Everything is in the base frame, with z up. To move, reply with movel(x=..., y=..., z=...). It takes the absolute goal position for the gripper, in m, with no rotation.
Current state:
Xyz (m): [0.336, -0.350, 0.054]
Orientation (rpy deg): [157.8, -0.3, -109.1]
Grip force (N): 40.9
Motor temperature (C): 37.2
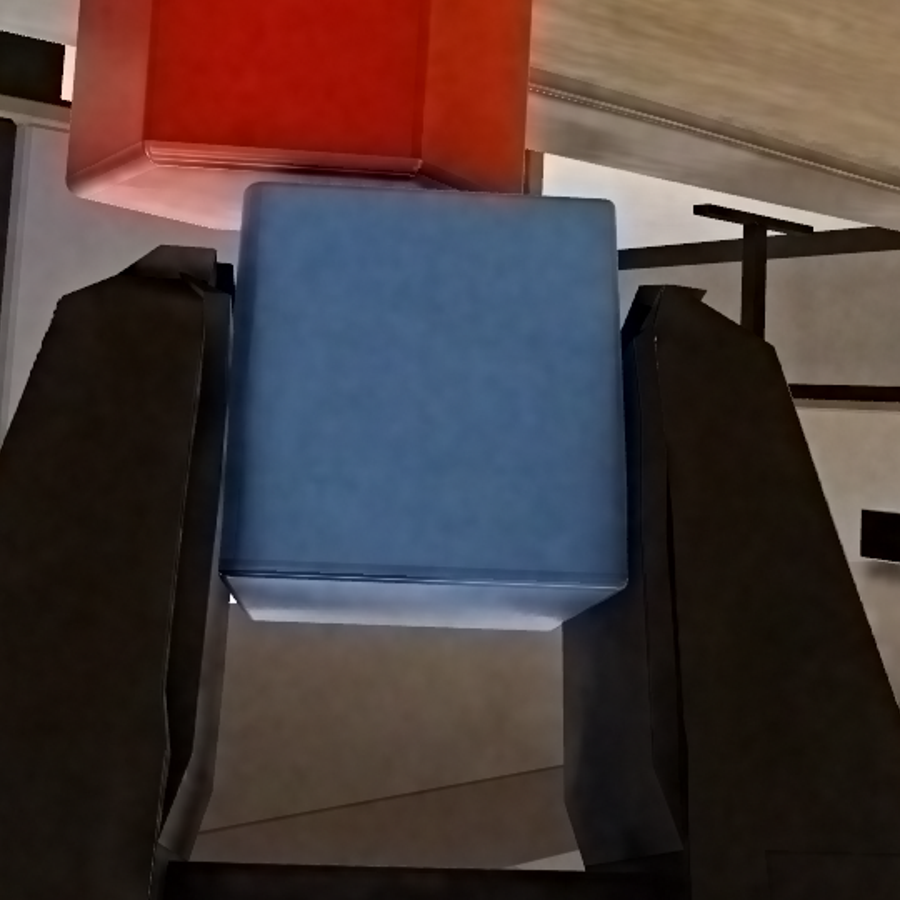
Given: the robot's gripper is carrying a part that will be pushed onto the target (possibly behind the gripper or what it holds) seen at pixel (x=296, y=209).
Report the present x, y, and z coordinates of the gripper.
[0.336, -0.350, 0.054]
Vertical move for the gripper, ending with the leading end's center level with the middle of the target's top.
movel(x=0.336, y=-0.350, z=0.049)
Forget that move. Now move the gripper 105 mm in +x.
movel(x=0.441, y=-0.350, z=0.054)
